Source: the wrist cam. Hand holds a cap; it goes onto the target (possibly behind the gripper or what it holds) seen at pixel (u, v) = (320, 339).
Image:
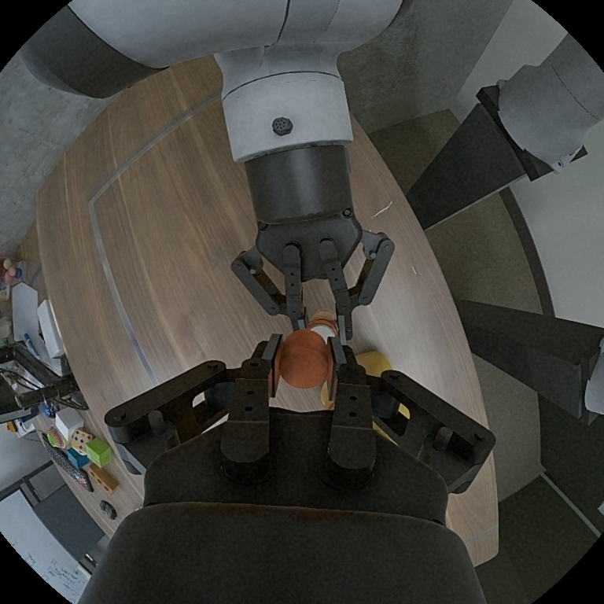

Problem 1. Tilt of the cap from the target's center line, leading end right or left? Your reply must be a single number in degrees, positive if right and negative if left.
-6
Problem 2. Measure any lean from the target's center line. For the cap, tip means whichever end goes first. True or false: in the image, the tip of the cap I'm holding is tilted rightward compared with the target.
False
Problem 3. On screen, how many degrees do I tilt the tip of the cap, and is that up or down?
10°, down
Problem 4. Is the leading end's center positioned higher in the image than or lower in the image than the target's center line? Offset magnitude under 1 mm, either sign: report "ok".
Higher
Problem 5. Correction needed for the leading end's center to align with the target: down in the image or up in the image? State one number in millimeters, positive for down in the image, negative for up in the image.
2.1
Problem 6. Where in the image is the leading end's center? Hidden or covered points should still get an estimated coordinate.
[304, 349]
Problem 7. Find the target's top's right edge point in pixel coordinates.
[335, 339]
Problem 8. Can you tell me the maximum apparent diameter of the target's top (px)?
30
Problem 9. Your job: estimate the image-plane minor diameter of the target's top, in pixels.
29
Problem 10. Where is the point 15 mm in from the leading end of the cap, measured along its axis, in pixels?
[304, 360]
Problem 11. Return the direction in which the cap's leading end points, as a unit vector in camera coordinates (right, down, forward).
[0.03, -0.26, 0.97]
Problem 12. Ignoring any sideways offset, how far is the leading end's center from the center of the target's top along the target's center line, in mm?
Can't tell exactly when looking along the axis: probably 25 to 46 mm. A side view would help.
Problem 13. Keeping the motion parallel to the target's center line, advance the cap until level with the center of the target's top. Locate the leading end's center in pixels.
[310, 336]
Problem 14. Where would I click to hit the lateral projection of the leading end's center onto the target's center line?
[316, 353]
